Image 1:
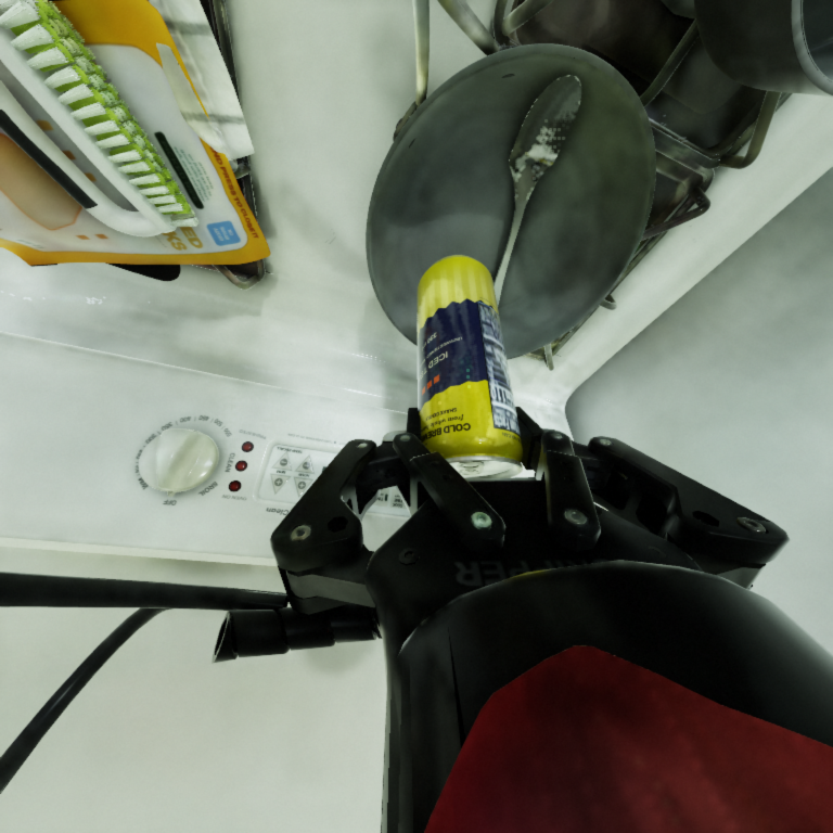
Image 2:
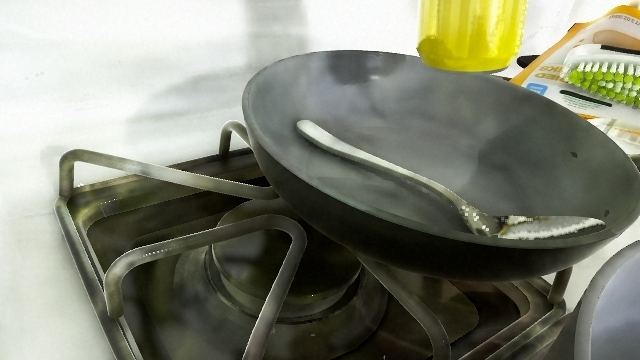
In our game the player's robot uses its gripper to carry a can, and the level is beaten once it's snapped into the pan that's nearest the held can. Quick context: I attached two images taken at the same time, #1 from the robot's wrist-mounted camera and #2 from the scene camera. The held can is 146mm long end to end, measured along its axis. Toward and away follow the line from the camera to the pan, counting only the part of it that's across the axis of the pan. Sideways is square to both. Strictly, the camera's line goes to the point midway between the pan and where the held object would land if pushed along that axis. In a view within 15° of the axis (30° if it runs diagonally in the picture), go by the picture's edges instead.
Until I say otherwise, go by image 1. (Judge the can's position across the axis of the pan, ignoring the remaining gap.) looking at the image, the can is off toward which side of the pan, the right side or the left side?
the left side
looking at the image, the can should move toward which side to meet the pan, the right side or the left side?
the right side
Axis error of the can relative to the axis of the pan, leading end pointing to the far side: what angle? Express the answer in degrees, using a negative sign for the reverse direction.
-11.3
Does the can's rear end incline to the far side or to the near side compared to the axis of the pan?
far side
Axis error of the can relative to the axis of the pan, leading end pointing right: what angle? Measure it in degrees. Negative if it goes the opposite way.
2.2
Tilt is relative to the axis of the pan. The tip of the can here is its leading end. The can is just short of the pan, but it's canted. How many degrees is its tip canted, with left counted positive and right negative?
-2.2°
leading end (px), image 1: x=453, y=283
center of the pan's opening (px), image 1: x=495, y=264
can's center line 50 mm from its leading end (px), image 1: x=458, y=334
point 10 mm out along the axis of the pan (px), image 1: x=497, y=271
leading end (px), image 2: x=464, y=64
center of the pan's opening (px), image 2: x=436, y=118
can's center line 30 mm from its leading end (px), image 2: x=470, y=8
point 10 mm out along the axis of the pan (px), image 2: x=441, y=101
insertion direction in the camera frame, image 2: [-0.14, 0.82, 0.55]
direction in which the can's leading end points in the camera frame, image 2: [0.04, 0.88, 0.47]
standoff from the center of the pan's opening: 21.7 mm
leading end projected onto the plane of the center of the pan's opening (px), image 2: x=453, y=99
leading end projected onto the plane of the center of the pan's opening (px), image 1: x=452, y=270
